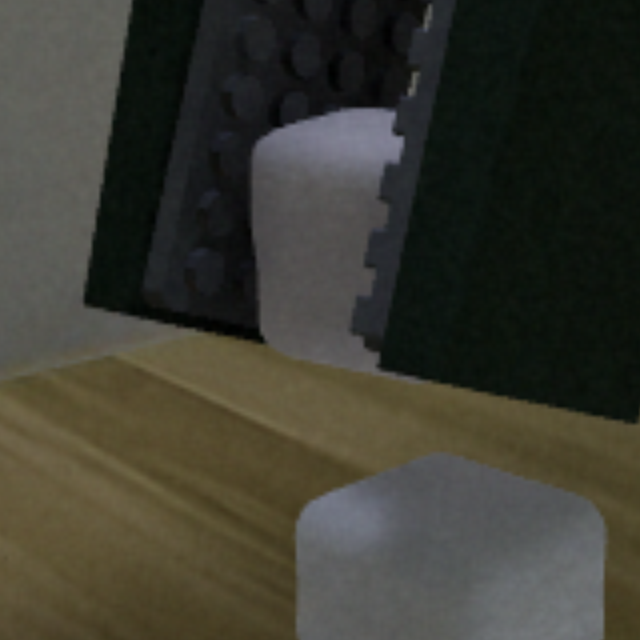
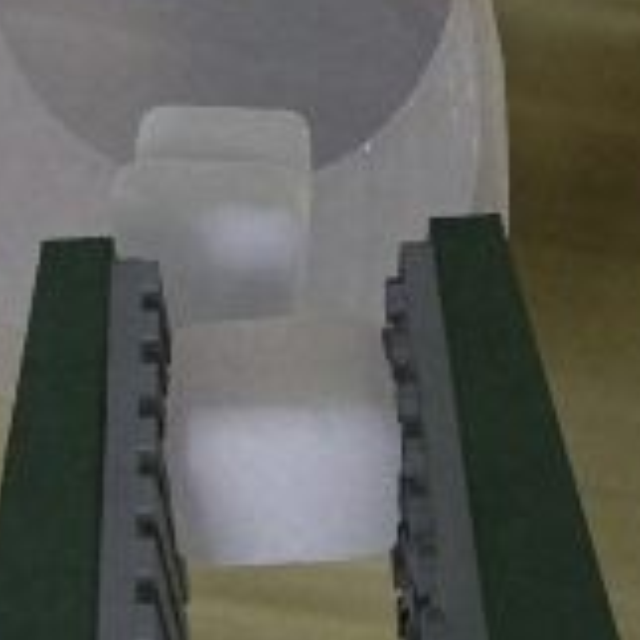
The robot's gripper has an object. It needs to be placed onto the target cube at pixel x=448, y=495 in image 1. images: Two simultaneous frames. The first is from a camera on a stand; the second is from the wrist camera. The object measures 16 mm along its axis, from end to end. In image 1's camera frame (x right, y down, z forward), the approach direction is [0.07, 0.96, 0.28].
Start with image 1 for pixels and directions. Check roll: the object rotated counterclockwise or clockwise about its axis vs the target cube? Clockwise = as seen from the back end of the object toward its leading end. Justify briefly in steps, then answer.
Across its leading end, its midline runs from (306, 336) to (489, 373)
Matched to the target cube, that would run from (315, 333) to (480, 377)
So it's rolled about 7° counterclockwise
Answer: counterclockwise
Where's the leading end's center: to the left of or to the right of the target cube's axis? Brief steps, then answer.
Leading end at (394, 354), target cube at (448, 495)
Gap along the axis ≈ 8.3 mm
Pushed straight on, it lands at (396, 465)
Its miss has a component of 51.5 px left
Scale that way ≈ 14.71 px/mm
Offset = 51.5 / 14.71 = 3.5 mm
Answer: left
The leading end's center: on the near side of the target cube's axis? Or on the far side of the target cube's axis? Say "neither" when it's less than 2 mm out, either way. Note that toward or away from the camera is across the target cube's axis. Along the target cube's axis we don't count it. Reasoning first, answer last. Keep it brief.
Image 1: leading end at (394, 354), target cube at (448, 495)
Image 2: leading end at (278, 378), target cube at (203, 307)
Let g be the gap along the axis, d the offset away from image 1's camera, and s the offset to the right in image 1
s ≈ -3.5 mm
In image 1 it looks 9.7 mm out along the axis: 0.92 g + 0.38 d = 9.7
In image 2 it looks 6.3 mm across the axis (right is positive): 0.74 d - 0.68 s = 6.3
Solving: g = 8.4 mm, d = 5.3 mm
Answer: far side
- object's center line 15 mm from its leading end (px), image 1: (384, 143)
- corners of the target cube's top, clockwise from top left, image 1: (290, 495), (442, 439), (609, 494), (454, 559)
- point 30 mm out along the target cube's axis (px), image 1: (444, 58)
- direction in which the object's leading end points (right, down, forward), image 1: [0.09, 0.96, 0.27]
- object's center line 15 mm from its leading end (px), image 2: (284, 492)
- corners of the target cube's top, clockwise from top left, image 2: (109, 217), (301, 225), (289, 389), (113, 382)
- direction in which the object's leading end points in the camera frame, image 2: [-0.01, -0.56, 0.83]
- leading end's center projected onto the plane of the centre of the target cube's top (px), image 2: (278, 326)
